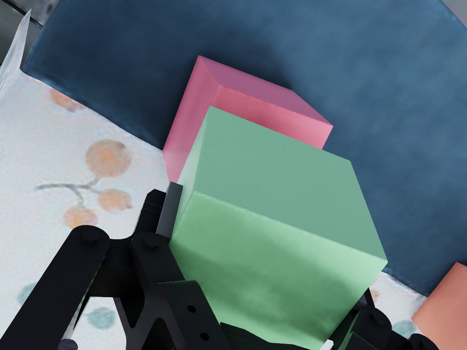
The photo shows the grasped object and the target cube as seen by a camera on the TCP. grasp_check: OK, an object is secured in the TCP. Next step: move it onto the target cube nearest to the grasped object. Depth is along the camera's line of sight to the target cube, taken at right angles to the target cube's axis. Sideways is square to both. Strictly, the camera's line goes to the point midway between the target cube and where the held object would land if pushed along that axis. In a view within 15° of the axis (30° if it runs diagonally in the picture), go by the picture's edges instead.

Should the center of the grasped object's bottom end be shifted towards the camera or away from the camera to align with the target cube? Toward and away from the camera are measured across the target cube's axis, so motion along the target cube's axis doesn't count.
away
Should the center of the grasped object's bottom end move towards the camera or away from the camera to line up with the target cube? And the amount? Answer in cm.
0.55 cm away
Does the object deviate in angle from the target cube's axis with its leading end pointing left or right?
right
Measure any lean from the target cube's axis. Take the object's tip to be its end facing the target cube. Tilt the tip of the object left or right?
Left
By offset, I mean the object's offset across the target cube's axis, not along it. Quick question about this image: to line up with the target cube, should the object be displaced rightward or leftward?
It should be displaced rightward.
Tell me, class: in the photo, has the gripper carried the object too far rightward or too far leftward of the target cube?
It has carried it too far leftward.
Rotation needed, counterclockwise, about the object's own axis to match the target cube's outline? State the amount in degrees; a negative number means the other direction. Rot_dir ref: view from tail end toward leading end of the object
-1
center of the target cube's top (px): (253, 163)
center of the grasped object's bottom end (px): (250, 193)
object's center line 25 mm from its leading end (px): (250, 224)
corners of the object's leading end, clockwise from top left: (210, 104), (350, 160), (283, 266), (159, 223)
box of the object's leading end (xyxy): [159, 104, 350, 266]
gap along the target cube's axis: 3.46 cm
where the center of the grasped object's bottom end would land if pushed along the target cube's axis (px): (234, 164)
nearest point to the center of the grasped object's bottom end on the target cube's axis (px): (271, 192)
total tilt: 15 degrees
